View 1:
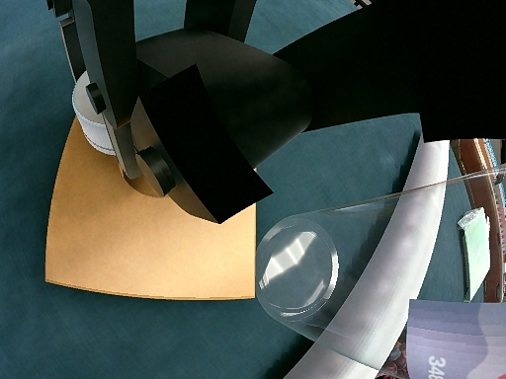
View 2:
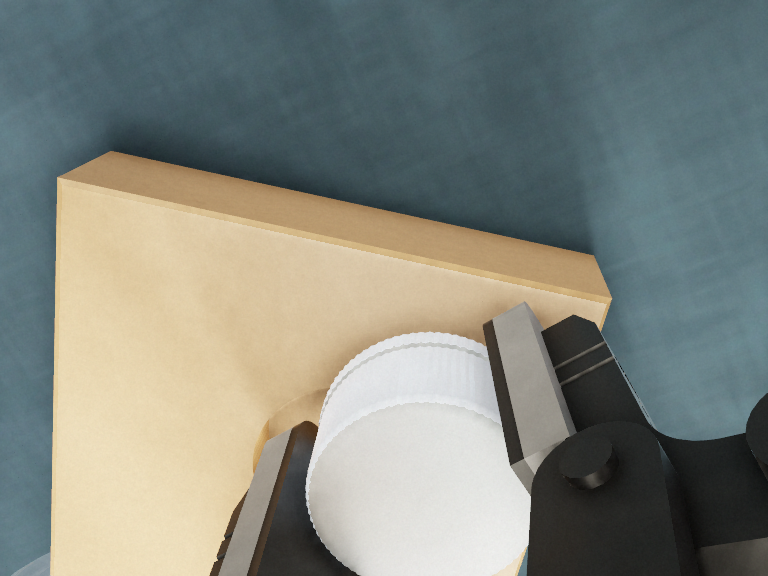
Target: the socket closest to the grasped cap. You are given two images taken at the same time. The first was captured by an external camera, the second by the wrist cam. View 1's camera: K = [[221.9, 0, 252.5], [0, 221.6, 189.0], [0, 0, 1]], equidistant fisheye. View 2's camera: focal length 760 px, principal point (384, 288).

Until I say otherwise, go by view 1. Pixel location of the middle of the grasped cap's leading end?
(124, 116)
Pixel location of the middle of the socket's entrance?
(162, 152)
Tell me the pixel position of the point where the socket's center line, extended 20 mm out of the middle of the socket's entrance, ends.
(164, 125)
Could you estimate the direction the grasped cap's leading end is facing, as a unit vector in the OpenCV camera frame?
[-0.39, 0.32, 0.87]
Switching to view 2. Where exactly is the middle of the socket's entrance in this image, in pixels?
(352, 476)
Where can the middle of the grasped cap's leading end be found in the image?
(427, 426)
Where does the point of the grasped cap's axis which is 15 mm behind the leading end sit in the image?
(429, 490)
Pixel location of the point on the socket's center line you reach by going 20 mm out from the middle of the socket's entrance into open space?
(332, 561)
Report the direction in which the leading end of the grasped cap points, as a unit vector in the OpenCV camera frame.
[0.04, -0.39, 0.92]
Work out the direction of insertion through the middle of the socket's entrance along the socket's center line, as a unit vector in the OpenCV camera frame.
[0.11, -0.38, 0.92]
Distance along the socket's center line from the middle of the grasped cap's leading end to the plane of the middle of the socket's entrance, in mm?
5.8 mm
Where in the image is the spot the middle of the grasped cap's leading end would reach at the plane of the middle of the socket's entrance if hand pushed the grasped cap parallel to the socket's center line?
(429, 406)
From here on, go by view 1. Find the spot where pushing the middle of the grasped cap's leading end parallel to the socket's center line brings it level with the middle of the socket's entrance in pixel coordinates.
(126, 124)
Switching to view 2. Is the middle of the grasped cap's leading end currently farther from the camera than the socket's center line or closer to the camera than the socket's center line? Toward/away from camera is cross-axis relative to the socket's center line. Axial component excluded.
closer
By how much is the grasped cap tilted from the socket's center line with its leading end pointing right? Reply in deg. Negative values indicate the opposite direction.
-4
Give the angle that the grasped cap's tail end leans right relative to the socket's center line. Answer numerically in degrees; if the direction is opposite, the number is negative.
4
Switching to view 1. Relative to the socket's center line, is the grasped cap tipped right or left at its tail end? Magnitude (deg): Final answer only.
right, 1°
